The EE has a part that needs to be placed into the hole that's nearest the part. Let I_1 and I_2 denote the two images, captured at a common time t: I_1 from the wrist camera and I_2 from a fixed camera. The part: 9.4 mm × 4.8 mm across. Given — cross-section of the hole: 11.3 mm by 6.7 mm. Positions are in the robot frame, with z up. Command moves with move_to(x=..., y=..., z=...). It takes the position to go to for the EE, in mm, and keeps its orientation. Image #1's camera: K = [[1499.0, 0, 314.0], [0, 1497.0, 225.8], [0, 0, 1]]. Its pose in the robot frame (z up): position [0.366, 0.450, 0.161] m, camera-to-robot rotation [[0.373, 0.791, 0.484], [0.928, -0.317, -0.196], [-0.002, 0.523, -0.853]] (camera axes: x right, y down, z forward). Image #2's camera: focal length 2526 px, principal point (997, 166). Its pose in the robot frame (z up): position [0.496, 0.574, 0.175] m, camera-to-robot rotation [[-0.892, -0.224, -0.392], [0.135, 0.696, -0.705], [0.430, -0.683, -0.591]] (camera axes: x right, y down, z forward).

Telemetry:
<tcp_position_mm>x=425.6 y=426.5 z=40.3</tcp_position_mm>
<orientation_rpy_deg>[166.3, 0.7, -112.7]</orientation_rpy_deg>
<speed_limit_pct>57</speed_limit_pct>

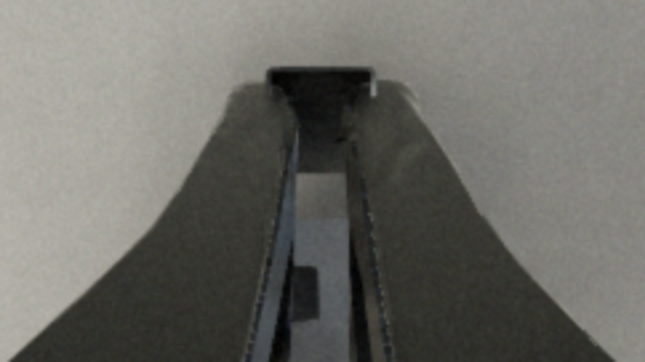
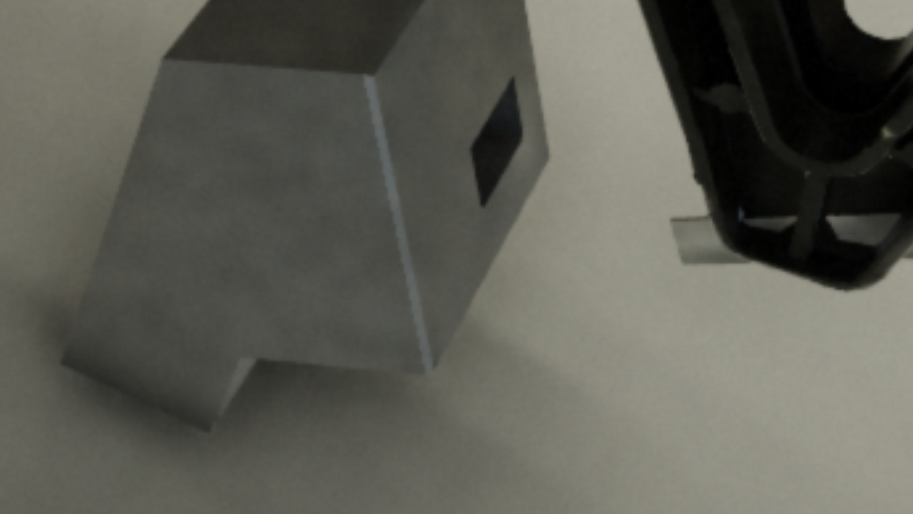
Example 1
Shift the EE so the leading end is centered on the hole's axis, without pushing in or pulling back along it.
move_to(x=423.5, y=419.9, z=40.7)
